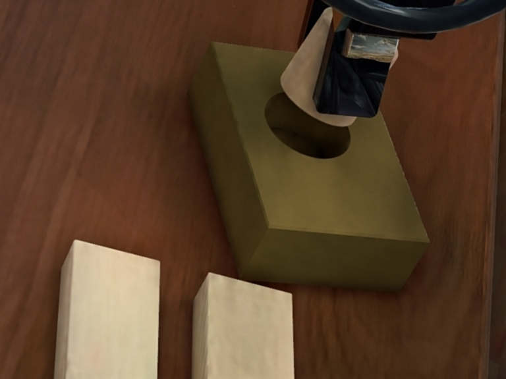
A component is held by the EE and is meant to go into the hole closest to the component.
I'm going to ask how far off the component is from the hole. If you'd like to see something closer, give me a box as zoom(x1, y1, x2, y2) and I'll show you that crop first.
zoom(210, 30, 380, 200)
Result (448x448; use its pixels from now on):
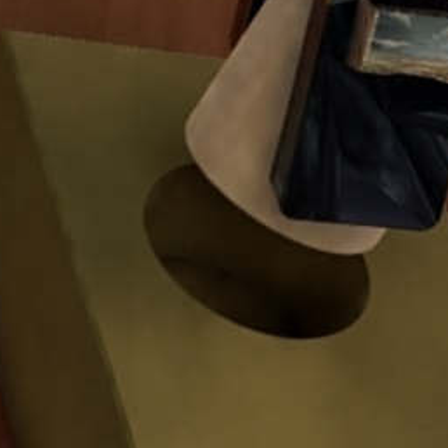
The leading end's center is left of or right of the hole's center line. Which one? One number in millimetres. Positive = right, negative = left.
-1.3
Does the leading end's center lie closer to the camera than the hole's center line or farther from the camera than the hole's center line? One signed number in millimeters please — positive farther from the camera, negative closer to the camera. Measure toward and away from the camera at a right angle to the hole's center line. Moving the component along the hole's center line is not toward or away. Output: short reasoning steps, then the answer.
Leading end at (281, 183), hole at (257, 249)
Gap along the axis ≈ 10.4 mm
Pushed straight in, it lands at (251, 240)
Its miss has a component of 5.3 px farther from the camera
Scale that way ≈ 4.68 px/mm
Offset = 5.3 / 4.68 = 1.1 mm
=> 1.1
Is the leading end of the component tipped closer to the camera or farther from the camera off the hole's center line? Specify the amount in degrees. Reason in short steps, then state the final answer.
Leading end at (281, 183)
10 mm back along its center line: (320, 122)
If it were straight, that would be at (311, 127)
The difference has a component of 10.1 px farther from the camera
At about 4.6 px/mm, that's 10.1 / 4.6 = 2.2 mm
Its tail end leans asin(2.2 / 10) = 13° that way, so its leading end points closer to the camera
=> Closer, 13 deg
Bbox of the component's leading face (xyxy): [183, 111, 377, 256]
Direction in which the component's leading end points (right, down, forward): [-0.49, 0.75, 0.45]
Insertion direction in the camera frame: [-0.36, 0.68, 0.64]
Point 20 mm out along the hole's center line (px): (316, 138)
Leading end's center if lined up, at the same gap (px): (287, 192)
